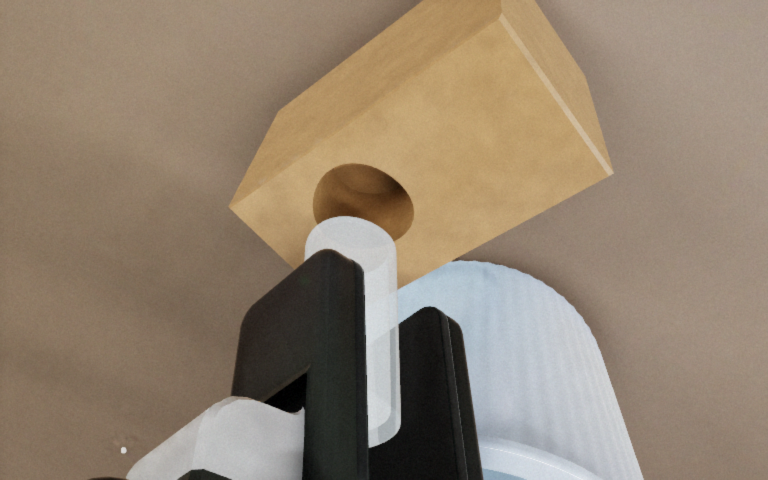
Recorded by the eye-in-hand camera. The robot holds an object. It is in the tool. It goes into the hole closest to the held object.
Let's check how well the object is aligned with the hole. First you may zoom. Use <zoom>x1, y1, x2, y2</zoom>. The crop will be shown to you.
<zoom>210, 110, 460, 360</zoom>
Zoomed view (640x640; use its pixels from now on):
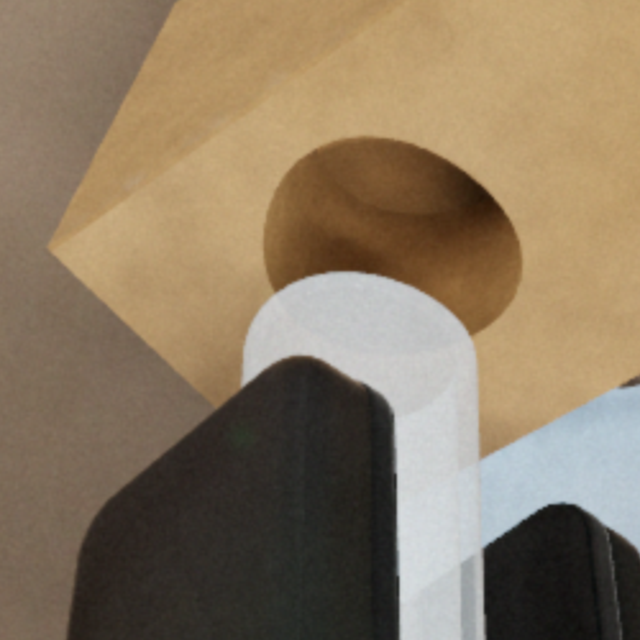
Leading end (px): x=356, y=358
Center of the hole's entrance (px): x=388, y=253
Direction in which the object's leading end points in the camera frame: [-0.03, -0.69, 0.72]
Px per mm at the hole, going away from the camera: 12.2
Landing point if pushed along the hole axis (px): x=364, y=327
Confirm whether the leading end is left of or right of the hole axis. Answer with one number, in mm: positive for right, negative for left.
-0.3
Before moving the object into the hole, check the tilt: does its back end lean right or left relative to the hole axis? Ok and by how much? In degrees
9.4 degrees right
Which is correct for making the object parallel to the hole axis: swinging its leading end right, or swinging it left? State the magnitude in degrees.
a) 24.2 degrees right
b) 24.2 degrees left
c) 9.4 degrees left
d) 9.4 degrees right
d
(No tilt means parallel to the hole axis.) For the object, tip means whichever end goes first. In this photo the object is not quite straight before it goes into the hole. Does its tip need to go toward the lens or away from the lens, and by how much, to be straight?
Away from the lens, 5.1°
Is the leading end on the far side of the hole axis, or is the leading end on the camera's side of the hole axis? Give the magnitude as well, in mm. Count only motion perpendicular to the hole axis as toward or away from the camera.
6.6 mm to the far side
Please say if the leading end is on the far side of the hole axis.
Yes
